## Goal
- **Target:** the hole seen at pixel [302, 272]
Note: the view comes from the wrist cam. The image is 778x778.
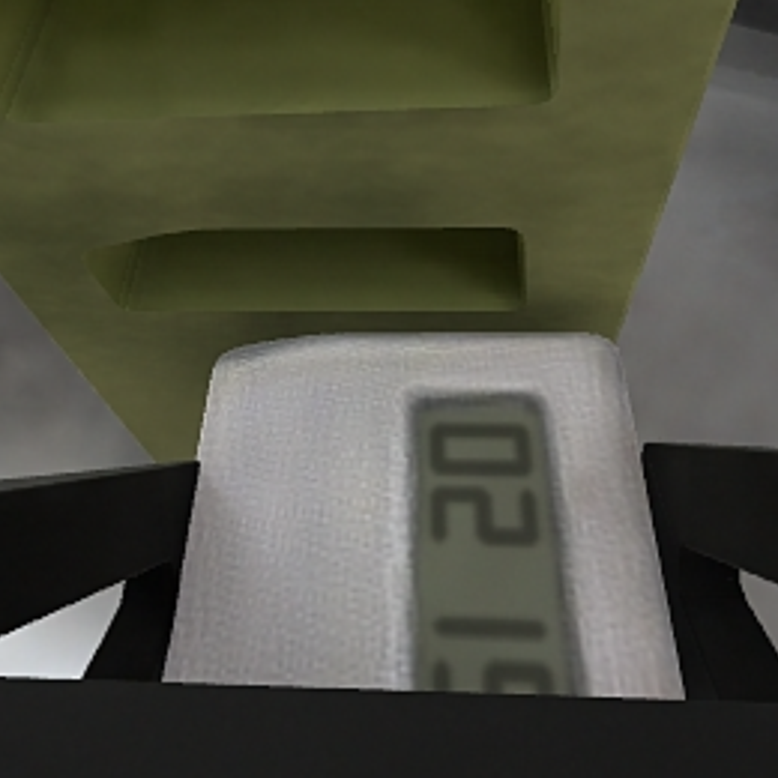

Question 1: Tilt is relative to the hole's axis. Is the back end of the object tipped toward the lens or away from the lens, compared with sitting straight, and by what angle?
Toward the lens, 5°

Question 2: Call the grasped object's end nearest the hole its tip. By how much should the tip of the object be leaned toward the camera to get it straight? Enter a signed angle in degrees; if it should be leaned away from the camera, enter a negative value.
5°

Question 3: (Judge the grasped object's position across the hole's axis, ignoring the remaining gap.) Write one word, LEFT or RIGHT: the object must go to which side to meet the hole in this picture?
LEFT

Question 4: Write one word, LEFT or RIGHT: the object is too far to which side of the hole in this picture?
RIGHT

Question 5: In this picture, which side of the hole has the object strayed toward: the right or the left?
It has strayed toward the right.

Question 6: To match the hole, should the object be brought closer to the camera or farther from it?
Closer

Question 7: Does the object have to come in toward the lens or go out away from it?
in

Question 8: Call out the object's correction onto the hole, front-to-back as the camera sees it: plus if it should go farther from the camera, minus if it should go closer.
-14.6 mm
